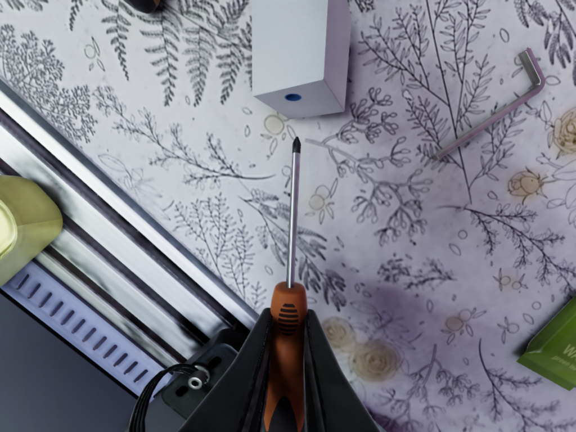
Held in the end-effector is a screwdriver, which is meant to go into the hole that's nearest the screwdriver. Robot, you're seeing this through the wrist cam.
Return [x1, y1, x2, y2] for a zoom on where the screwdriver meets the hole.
[230, 40, 380, 190]
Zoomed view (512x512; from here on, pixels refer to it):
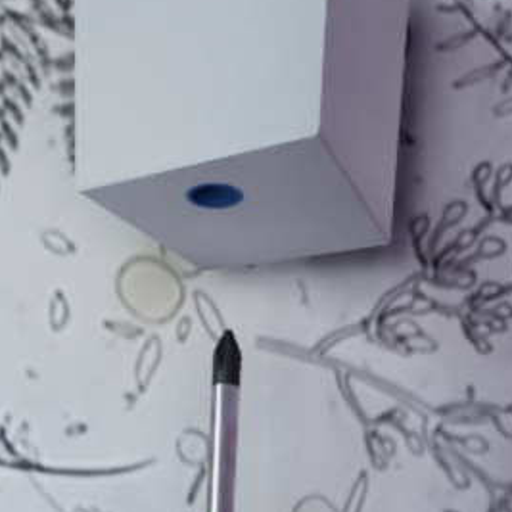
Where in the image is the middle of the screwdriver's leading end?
(228, 330)
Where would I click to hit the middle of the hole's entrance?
(214, 196)
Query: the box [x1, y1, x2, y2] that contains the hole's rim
[191, 185, 237, 206]
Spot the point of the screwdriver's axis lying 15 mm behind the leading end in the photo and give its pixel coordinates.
(223, 441)
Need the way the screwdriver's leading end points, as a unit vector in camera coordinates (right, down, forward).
[0.05, -1.00, -0.06]
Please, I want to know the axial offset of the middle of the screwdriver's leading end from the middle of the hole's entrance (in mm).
18.5 mm
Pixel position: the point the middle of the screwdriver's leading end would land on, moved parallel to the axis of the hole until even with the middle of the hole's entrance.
(233, 182)
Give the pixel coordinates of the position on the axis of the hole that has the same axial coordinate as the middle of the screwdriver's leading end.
(210, 337)
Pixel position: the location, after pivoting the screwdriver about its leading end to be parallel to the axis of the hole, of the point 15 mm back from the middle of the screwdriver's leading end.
(224, 442)
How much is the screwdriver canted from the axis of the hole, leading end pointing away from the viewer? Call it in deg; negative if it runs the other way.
7
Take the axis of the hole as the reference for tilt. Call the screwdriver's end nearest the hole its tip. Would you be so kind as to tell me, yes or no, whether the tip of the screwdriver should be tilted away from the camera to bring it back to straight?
No
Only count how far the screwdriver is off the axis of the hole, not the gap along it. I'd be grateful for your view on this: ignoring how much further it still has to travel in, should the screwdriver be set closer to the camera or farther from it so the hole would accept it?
farther
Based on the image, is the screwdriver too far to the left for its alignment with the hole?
No
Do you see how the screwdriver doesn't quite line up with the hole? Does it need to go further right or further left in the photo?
It needs to go further left.
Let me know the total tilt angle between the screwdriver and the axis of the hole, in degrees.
7 degrees
